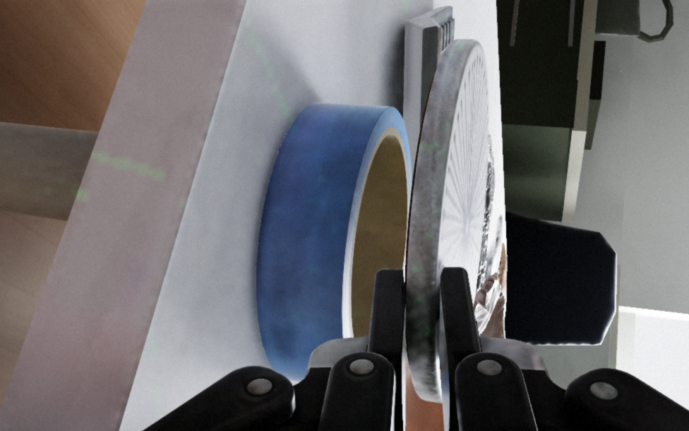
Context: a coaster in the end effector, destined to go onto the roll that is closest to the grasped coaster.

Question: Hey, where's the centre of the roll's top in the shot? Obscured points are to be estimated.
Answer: x=383, y=249
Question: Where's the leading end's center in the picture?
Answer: x=440, y=220
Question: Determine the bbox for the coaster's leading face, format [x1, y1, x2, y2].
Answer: [401, 40, 466, 397]
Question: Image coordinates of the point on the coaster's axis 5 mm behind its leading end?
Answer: x=457, y=222
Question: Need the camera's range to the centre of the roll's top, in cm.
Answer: 23.4 cm
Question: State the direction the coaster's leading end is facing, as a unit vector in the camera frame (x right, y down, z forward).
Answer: [-0.95, -0.09, 0.29]
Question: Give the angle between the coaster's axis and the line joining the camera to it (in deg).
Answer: 81
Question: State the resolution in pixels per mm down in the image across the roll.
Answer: 2.9
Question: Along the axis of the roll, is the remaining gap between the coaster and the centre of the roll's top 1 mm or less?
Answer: No
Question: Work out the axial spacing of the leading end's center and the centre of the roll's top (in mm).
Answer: 22.6
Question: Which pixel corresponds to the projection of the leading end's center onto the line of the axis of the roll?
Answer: x=449, y=256
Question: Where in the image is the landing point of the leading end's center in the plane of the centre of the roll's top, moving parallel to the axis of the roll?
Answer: x=366, y=213
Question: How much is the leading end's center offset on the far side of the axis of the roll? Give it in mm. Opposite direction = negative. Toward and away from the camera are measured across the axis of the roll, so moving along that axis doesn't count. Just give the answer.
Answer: -27.2
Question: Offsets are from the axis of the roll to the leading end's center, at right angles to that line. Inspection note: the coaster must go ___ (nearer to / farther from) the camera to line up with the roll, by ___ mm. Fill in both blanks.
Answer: Farther from, 27.2 mm
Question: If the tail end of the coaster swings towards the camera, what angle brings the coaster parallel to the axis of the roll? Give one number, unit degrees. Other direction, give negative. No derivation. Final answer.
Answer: 0
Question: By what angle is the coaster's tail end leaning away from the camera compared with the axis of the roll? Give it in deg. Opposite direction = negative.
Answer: 0
